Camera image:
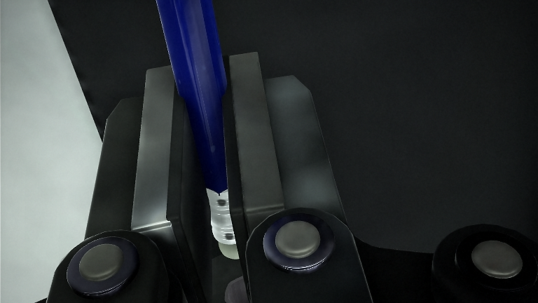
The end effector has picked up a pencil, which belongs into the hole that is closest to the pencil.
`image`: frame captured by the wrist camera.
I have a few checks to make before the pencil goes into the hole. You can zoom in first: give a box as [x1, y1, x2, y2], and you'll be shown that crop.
[110, 33, 380, 303]
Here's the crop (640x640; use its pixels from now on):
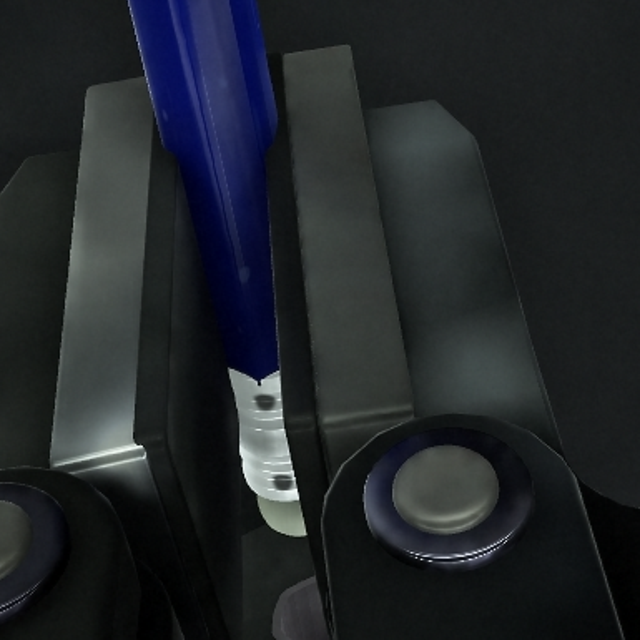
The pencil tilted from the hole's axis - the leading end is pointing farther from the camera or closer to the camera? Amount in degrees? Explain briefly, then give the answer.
If it were straight, the pencil would be seen about 50° from end-on
It's seen about 45° from end-on
Its tail end leans 50 - 45 = 5° closer to the camera, so its leading end points farther from the camera
Answer: 5 deg farther
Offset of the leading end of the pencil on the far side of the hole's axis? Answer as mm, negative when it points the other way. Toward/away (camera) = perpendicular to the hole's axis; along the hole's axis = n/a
-3.3
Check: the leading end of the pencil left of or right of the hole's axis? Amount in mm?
0.5 mm left
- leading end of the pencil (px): x=304, y=521
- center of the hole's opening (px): x=329, y=612
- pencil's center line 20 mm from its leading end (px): x=259, y=314
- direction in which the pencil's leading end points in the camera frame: [0.12, 0.80, 0.59]
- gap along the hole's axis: 12.6 mm
